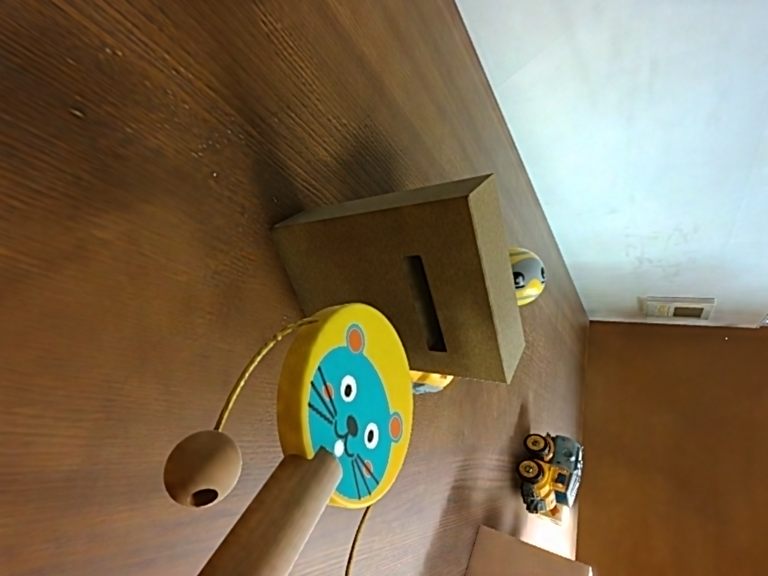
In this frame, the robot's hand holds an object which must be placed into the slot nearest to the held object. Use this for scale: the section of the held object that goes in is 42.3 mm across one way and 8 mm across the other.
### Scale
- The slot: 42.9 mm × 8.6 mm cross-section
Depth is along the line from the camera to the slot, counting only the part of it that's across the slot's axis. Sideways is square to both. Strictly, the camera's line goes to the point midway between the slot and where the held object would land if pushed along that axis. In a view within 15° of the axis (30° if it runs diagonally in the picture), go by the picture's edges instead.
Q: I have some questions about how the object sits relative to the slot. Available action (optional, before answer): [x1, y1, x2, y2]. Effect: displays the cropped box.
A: [80, 106, 550, 576]
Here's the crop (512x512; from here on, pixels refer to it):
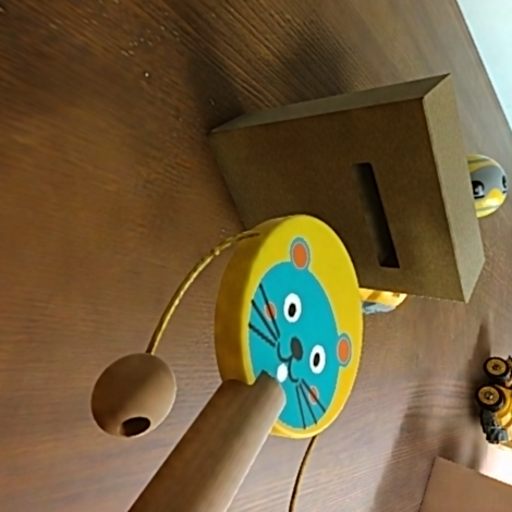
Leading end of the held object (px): (339, 259)
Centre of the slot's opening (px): (375, 218)
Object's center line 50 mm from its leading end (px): (248, 402)
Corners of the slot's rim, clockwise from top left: (348, 164), (370, 162), (400, 268), (379, 266)
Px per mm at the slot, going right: 2.8
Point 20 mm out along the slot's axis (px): (348, 250)
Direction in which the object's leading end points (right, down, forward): [0.38, -0.46, 0.80]
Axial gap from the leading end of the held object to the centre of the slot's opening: 27.9 mm
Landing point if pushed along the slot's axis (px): (378, 212)
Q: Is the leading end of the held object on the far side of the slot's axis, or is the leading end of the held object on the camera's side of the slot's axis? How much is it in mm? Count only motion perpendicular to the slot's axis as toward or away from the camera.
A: Camera's side, 3.3 mm
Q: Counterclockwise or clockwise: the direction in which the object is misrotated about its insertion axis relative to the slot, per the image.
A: counterclockwise
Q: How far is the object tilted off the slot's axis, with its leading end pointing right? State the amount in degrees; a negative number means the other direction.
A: -5
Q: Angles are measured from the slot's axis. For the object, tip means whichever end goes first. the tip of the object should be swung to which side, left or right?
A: right
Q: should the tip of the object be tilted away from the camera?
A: no
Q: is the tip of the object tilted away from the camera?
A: yes
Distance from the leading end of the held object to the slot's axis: 3.3 mm
